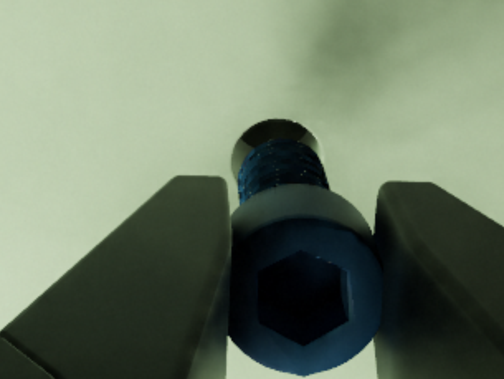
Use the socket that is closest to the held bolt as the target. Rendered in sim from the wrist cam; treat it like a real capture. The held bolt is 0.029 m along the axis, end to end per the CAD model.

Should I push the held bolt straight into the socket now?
No. Swing the held bolt's tail end 4.8° to the far side, pivoting on its leading end. Shift the held bolt 2 mm to the far side. Then push it straight in.
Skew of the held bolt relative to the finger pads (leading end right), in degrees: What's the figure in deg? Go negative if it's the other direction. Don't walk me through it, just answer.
0.6
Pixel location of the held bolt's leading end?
(281, 178)
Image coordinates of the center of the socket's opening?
(277, 161)
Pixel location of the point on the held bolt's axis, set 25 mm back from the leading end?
(298, 281)
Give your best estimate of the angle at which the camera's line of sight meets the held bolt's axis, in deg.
18.4°
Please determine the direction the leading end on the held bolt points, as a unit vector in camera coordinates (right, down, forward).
[0.01, -0.27, 0.96]
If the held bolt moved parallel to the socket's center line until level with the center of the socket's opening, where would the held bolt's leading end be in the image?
(276, 139)
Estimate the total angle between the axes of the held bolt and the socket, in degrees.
4.9°
